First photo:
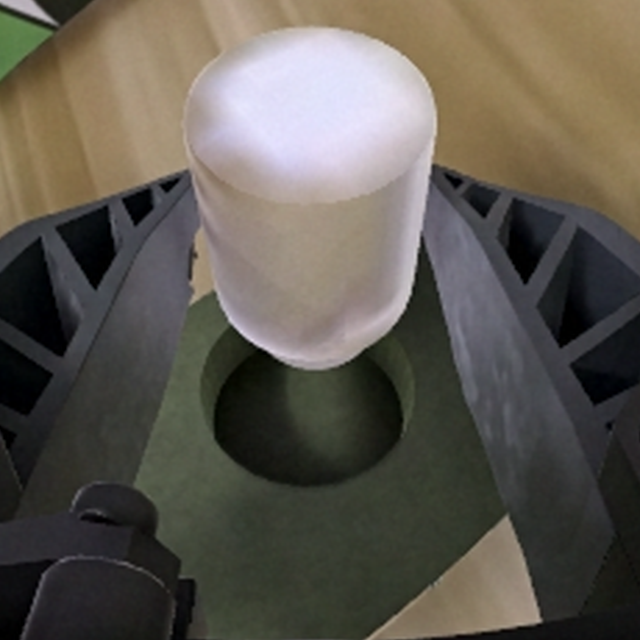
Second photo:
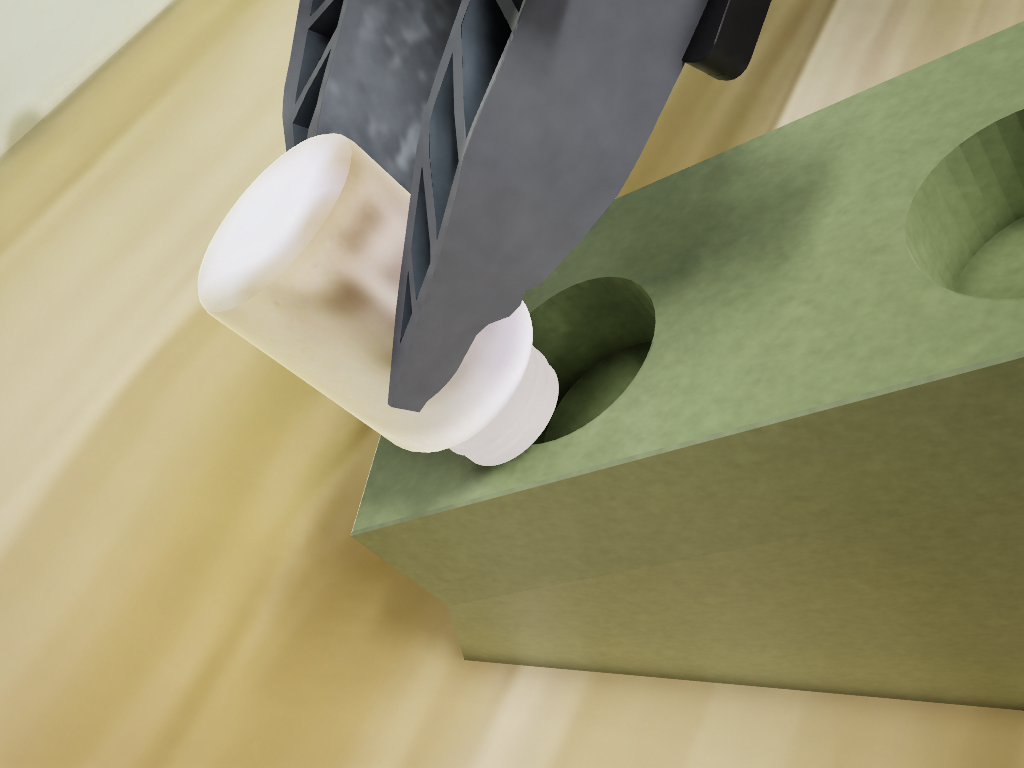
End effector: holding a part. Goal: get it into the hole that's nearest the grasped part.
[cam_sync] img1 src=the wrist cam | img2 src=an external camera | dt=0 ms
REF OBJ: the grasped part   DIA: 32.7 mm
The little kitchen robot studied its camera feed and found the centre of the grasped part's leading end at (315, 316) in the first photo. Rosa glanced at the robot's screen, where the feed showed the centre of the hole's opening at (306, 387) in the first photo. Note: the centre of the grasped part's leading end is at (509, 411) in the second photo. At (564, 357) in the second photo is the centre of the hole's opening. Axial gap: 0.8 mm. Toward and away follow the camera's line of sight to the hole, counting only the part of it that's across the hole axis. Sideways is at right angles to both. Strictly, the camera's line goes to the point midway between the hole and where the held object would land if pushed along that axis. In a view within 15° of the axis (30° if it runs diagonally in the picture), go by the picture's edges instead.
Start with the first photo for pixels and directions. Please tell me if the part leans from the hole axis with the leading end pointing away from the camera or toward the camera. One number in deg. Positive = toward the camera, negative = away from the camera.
4
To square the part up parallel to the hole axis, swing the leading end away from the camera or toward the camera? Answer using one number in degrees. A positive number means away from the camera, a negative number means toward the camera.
4
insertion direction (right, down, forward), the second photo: [0.59, 0.57, 0.57]
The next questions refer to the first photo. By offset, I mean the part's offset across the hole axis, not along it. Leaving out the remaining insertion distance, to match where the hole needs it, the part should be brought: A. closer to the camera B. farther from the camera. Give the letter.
A
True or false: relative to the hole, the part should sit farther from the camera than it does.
False
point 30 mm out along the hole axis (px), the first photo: (304, 317)
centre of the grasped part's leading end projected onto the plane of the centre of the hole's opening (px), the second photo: (511, 414)
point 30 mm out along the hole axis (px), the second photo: (461, 247)
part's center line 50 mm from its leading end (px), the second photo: (298, 241)
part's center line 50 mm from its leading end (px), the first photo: (310, 132)
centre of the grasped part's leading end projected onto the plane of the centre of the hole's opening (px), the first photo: (315, 318)
